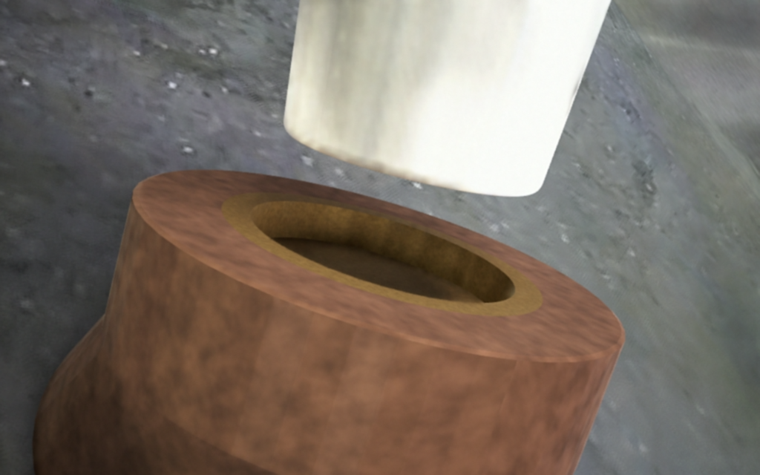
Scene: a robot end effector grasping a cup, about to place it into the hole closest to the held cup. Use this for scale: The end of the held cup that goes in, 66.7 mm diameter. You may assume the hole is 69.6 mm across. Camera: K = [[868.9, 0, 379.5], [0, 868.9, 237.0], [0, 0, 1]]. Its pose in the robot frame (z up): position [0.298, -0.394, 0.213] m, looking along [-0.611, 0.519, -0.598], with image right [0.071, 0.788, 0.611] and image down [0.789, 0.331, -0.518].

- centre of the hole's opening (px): (384, 247)
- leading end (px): (410, 160)
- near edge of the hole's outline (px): (373, 283)
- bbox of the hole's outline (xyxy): [250, 201, 515, 302]
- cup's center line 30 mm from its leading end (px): (440, 40)
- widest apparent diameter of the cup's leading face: 261 px
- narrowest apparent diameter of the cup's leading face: 37 px
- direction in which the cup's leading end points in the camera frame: [-0.23, 0.94, 0.23]
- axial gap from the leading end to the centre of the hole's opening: 23.2 mm
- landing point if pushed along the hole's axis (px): (384, 247)
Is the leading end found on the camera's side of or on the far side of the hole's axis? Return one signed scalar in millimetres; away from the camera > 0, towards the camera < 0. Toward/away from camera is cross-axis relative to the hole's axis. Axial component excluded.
0.0
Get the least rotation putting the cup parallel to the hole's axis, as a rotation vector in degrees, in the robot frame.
[-2, 1, -1]
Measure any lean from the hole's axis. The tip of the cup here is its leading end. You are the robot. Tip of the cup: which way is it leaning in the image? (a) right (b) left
a
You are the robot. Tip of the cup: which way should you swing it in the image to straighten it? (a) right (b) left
b
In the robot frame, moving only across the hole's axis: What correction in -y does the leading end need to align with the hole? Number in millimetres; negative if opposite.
0.1
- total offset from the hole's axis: 0.1 mm
